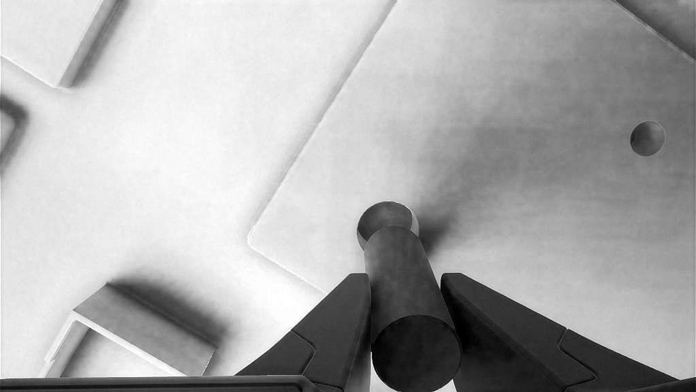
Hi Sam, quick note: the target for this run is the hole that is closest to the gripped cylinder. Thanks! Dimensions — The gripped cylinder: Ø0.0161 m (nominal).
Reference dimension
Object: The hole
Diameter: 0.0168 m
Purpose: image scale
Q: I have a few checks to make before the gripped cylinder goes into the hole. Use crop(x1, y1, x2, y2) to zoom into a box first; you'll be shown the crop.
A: crop(290, 152, 530, 392)
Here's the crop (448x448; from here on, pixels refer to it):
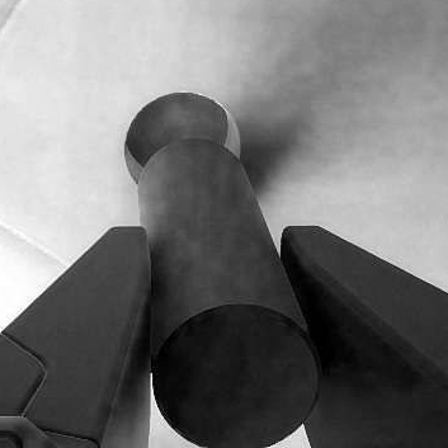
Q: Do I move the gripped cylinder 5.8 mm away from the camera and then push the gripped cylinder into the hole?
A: No. That move goes the wrong way. Swing the gripped cylinder's tail end 4.2° toward the camera, pivoting on its leading end. Shift the gripped cylinder 5.8 mm toward the camera. Then slide it straight in.
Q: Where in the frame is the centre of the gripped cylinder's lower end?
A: (192, 189)
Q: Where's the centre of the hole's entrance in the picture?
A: (182, 149)
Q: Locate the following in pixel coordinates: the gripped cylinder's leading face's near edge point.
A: (176, 139)
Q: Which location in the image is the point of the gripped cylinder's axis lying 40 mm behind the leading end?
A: (226, 332)
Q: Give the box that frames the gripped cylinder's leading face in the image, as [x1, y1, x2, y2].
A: [137, 137, 248, 240]
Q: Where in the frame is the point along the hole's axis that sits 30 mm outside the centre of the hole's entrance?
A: (204, 215)
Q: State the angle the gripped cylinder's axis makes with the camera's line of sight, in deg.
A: 22.2°
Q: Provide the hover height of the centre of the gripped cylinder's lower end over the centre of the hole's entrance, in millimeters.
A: 2.0 mm
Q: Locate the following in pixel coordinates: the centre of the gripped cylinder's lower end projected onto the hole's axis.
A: (183, 152)
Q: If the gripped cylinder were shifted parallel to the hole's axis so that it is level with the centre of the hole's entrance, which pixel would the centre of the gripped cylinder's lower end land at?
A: (191, 185)
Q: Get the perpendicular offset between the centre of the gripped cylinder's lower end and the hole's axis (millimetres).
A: 5.8 mm
